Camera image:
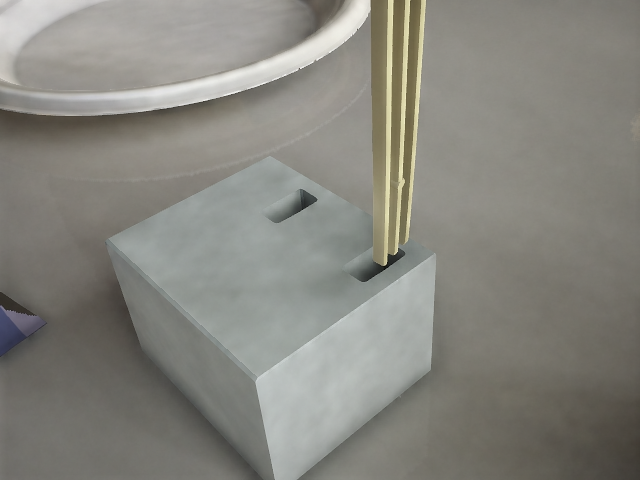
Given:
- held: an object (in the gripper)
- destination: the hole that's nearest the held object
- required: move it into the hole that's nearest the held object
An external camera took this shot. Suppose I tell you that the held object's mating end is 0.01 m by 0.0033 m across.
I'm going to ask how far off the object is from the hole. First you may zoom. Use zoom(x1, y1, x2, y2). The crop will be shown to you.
zoom(260, 70, 580, 390)
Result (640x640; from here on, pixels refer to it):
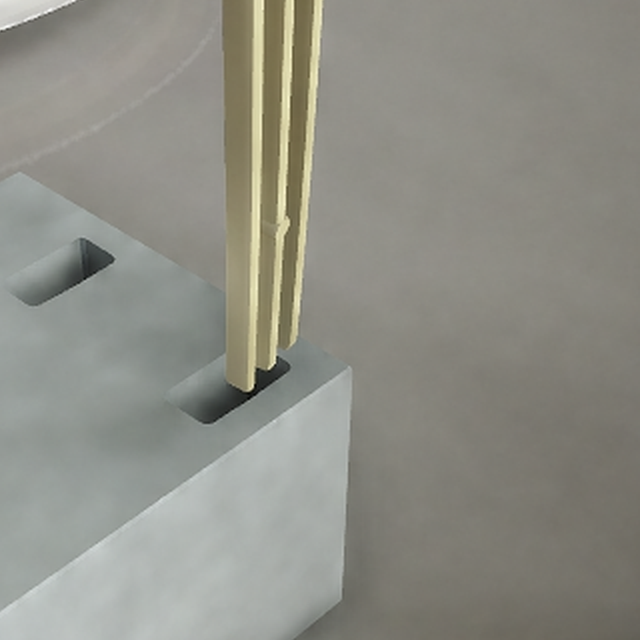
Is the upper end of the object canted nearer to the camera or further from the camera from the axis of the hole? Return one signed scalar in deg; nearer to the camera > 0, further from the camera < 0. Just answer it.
13
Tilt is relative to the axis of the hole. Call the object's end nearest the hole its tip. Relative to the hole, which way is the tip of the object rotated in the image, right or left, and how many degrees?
Left, 2 degrees
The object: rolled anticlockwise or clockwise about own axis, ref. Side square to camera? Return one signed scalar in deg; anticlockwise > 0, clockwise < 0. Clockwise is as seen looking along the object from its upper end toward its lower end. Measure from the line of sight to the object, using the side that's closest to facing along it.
-33
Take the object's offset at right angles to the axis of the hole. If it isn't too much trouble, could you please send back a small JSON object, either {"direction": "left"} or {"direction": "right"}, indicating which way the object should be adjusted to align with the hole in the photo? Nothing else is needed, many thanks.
{"direction": "left"}
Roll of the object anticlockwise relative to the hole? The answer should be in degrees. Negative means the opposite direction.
8
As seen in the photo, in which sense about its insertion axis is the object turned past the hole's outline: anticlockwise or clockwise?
anticlockwise
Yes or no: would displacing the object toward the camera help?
No
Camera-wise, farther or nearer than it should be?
Nearer
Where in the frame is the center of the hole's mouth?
[229, 381]
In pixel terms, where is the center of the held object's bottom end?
[261, 362]
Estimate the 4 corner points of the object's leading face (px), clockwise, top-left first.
[275, 328], [299, 341], [247, 398], [223, 384]
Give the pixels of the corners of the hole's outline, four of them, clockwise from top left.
[159, 395], [248, 337], [297, 367], [207, 428]
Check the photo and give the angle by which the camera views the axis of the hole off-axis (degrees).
49°
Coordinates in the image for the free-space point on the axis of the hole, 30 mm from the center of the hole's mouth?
[223, 159]
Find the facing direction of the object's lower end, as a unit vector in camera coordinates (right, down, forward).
[0.05, 0.61, 0.79]
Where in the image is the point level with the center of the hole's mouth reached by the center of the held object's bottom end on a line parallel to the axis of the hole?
[262, 414]
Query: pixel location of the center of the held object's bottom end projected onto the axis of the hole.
[227, 330]
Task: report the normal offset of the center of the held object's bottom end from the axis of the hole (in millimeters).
7 mm
